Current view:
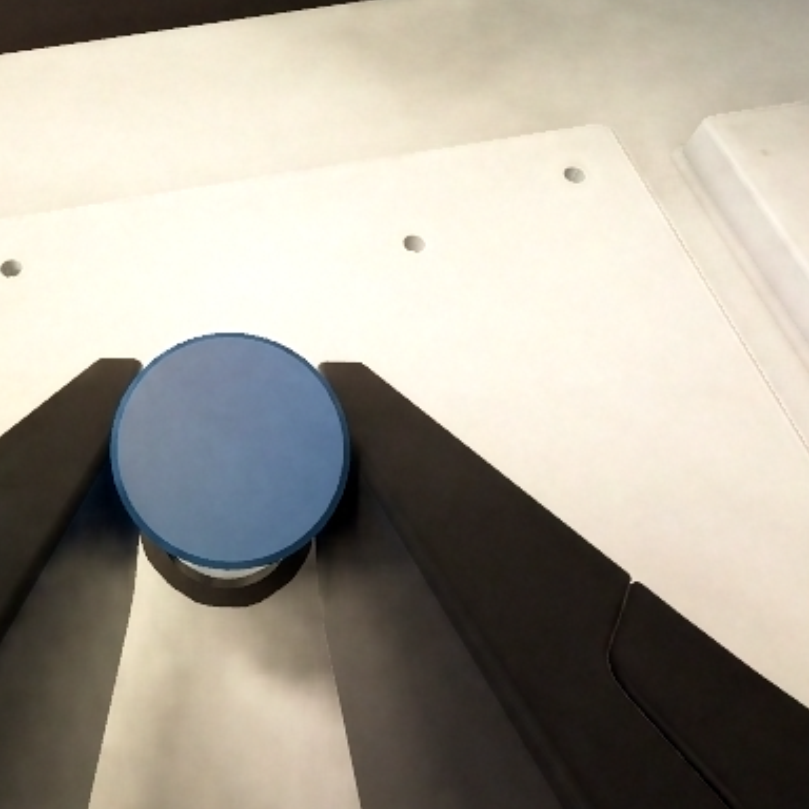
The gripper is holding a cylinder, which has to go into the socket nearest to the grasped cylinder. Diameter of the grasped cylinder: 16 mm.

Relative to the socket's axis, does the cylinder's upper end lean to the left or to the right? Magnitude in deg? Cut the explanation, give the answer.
0°
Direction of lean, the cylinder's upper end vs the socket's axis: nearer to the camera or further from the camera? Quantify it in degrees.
Nearer, 14°
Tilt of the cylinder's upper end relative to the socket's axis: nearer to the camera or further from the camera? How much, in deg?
Nearer, 14°
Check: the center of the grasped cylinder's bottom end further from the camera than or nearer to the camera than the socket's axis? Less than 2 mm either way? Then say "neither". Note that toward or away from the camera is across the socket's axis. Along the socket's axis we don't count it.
neither
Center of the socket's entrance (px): [226, 520]
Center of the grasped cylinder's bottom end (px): [226, 511]
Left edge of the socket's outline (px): [158, 515]
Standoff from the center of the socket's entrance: 3.0 mm
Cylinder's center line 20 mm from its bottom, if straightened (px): [229, 447]
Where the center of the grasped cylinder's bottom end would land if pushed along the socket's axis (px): [226, 518]
